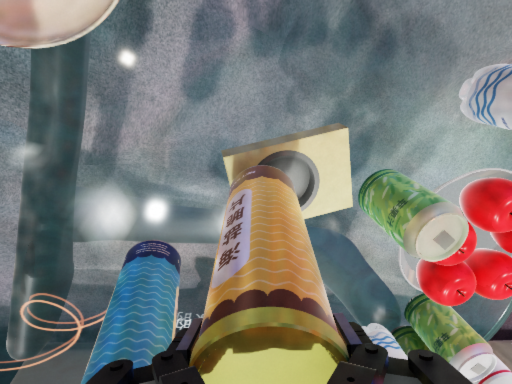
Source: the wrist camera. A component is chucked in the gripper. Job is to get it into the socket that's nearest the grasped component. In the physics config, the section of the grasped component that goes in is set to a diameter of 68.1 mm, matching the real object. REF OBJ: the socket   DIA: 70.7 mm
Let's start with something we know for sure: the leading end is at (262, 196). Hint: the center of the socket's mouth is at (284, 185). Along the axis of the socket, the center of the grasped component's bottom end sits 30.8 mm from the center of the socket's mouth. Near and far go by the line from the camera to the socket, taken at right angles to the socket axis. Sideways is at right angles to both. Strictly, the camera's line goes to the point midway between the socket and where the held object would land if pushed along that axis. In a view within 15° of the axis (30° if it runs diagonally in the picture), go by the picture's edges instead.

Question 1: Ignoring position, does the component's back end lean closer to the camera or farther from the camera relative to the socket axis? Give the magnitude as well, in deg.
closer, 5.8 degrees
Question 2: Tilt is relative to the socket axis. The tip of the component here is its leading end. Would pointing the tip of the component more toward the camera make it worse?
No
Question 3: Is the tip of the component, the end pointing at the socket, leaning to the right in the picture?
Yes
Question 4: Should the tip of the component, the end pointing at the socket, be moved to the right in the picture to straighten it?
No
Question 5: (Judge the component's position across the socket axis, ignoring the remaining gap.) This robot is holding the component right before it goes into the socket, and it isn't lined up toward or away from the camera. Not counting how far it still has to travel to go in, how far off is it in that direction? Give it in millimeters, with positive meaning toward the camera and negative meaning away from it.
+17.8 mm
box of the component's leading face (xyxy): [229, 164, 295, 225]
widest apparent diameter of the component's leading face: 66 px
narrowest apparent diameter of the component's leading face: 61 px
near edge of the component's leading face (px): (246, 168)
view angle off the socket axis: 27.4 degrees
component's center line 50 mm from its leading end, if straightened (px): (273, 220)
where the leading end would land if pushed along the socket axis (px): (257, 185)
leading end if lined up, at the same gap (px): (292, 197)
